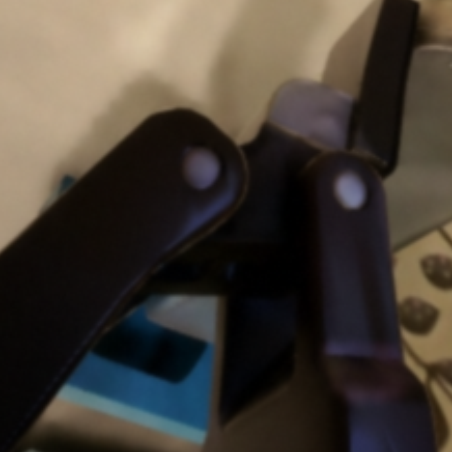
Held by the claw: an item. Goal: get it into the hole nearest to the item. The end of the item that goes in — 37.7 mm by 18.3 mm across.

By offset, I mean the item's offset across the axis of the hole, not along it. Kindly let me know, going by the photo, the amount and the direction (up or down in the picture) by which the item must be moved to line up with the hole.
Down, 2.9 mm
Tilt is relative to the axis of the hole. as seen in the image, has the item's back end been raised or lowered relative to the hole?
it's been raised.
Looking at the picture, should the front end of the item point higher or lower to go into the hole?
higher
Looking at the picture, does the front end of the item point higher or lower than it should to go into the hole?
lower
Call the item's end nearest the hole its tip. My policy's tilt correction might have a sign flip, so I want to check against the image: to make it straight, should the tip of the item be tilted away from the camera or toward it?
The tip should be tilted toward the camera.
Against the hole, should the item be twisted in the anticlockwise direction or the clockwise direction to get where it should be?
anticlockwise
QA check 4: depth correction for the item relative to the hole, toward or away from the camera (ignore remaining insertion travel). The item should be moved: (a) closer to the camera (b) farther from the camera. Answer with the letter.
a
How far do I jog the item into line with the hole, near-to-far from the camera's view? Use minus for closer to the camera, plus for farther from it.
-9.2 mm
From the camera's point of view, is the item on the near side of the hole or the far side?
The far side.
